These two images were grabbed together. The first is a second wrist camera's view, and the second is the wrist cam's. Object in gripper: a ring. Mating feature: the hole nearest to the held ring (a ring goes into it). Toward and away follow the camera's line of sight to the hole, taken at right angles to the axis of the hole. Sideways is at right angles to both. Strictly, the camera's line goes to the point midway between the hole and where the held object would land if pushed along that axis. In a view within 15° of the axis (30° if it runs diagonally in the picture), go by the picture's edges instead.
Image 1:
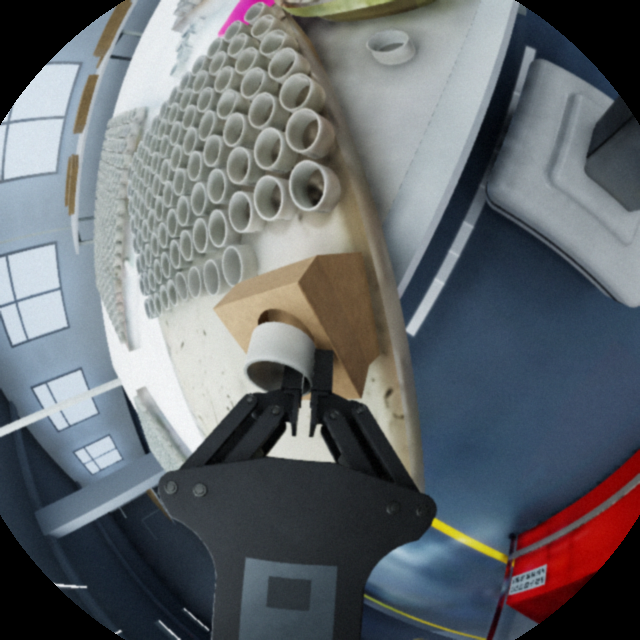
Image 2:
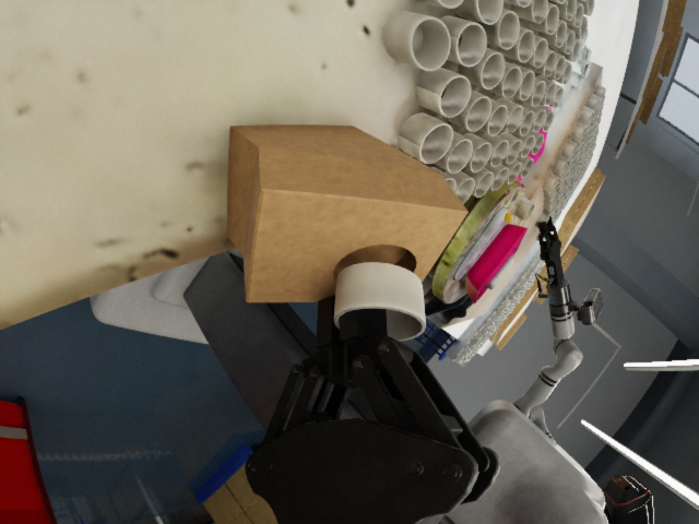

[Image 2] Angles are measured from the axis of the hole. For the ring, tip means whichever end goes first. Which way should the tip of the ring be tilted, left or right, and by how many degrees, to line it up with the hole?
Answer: Left, 16.4 degrees
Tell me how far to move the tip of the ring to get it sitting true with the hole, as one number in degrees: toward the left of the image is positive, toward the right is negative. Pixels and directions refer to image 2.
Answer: 16.4°
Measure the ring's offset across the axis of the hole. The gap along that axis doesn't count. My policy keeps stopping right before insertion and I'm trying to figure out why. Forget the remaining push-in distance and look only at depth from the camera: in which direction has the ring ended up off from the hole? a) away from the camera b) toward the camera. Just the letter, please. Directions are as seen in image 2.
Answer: a
